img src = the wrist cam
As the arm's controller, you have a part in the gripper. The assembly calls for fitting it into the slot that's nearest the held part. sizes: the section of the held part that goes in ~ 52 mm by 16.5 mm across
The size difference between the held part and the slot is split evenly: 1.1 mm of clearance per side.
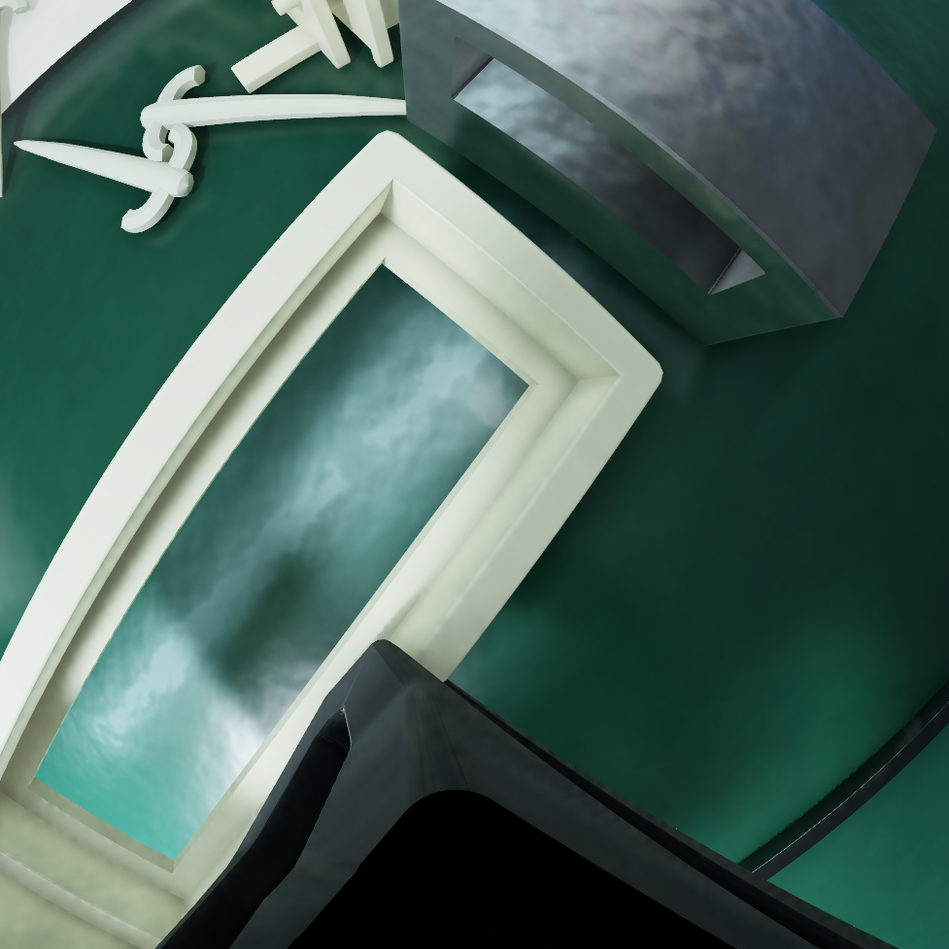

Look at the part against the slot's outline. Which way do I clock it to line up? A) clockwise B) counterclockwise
B
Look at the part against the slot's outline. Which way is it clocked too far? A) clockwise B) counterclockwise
A
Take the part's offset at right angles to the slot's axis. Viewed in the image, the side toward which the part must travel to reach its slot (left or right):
Right
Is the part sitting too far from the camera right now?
Yes
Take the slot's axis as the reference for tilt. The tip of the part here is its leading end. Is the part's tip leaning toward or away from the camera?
It's leaning away from the camera.
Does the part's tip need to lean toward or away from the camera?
It needs to lean toward the camera.
